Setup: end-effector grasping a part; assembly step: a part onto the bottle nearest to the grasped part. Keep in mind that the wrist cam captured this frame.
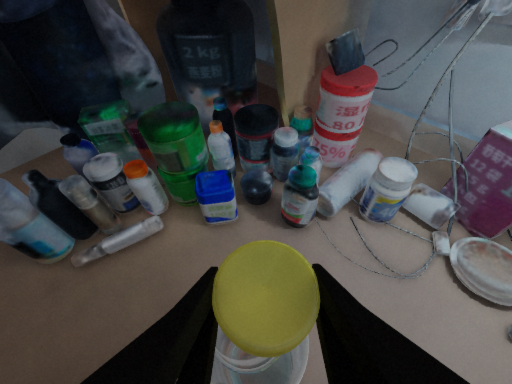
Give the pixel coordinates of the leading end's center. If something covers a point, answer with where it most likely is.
(265,300)
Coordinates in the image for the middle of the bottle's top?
(243,311)
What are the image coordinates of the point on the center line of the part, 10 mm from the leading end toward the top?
(265,293)
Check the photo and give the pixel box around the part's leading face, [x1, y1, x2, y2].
[218, 254, 314, 357]
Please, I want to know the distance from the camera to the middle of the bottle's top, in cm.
12.3 cm
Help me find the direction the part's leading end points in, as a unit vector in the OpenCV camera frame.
[0.04, 0.61, 0.79]
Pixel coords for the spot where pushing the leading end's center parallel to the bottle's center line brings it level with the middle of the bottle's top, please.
(266,305)
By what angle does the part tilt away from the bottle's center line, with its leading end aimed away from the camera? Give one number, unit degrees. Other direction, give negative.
3
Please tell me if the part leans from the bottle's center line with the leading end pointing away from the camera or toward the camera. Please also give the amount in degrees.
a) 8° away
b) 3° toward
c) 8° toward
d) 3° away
d
